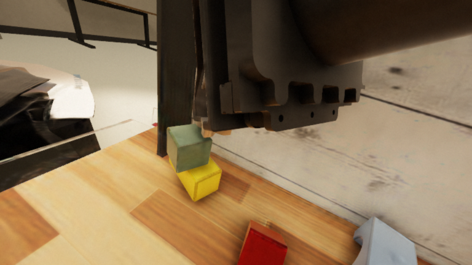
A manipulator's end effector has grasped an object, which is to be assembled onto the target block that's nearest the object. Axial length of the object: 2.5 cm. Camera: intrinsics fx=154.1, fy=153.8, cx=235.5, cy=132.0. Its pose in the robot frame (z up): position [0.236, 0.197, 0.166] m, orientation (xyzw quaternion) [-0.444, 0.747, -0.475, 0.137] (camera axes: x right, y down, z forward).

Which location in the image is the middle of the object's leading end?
(212, 128)
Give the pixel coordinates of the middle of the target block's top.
(189, 133)
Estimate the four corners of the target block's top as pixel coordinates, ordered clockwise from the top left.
(166, 126), (198, 122), (213, 139), (177, 147)
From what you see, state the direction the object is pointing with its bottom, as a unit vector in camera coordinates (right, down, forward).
[-0.22, 0.83, 0.51]
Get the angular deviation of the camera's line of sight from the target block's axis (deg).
56
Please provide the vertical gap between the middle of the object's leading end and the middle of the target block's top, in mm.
4.3
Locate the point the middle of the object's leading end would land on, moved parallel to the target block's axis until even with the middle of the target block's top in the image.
(211, 132)
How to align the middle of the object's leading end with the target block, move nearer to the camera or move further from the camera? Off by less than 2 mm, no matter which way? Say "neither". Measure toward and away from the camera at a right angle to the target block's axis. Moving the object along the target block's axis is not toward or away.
Nearer
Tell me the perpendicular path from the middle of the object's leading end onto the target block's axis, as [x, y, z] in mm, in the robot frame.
[4.8, 19.0, 0.0]
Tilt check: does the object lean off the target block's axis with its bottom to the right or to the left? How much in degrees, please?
0 degrees
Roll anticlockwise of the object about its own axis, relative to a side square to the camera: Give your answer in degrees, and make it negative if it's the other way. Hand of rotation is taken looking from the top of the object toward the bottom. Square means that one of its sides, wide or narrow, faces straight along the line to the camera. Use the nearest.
27
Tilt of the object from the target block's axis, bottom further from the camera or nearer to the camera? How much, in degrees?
0 degrees
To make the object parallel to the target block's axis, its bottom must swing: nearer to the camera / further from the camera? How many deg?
0 degrees
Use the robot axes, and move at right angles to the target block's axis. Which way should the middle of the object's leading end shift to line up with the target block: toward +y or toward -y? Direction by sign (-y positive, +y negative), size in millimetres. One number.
-19.0
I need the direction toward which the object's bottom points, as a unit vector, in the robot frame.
[0.00, 0.00, -1.00]
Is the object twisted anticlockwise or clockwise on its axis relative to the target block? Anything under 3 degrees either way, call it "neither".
Clockwise
